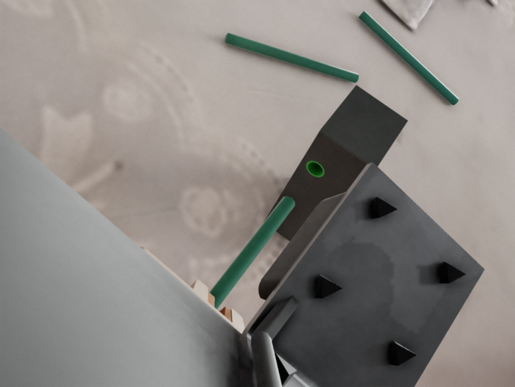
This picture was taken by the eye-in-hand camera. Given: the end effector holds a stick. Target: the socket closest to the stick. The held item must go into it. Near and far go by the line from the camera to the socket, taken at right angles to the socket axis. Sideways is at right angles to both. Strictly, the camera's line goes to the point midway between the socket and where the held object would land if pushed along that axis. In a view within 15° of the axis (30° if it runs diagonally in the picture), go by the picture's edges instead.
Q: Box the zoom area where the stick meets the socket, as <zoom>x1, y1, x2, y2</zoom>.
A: <zoom>230, 160, 350, 280</zoom>
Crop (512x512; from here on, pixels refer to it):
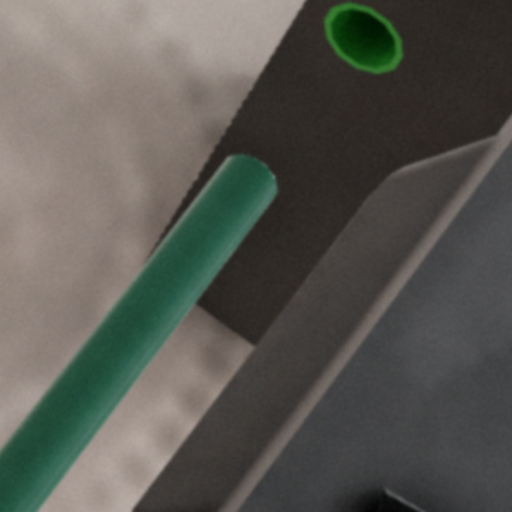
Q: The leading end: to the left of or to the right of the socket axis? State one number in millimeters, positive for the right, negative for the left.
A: -0.4
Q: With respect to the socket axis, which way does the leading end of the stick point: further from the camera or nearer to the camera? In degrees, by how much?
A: Nearer, 1 deg
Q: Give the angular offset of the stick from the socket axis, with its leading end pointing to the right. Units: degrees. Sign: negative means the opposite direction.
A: 0
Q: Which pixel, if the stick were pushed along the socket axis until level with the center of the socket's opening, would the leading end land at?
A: (348, 50)
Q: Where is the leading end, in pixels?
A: (252, 175)
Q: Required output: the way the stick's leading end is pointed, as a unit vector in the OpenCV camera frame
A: [0.52, -0.63, 0.58]
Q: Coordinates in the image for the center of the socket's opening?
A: (363, 38)
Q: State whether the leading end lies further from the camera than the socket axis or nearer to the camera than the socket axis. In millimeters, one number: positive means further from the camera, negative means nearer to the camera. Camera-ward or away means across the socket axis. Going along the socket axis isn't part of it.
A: +2.4
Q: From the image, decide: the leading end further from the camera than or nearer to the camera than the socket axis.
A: Further
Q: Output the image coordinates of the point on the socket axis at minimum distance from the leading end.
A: (267, 163)
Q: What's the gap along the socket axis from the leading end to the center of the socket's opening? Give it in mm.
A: 16.9 mm
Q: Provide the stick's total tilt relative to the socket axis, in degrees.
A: 1 deg
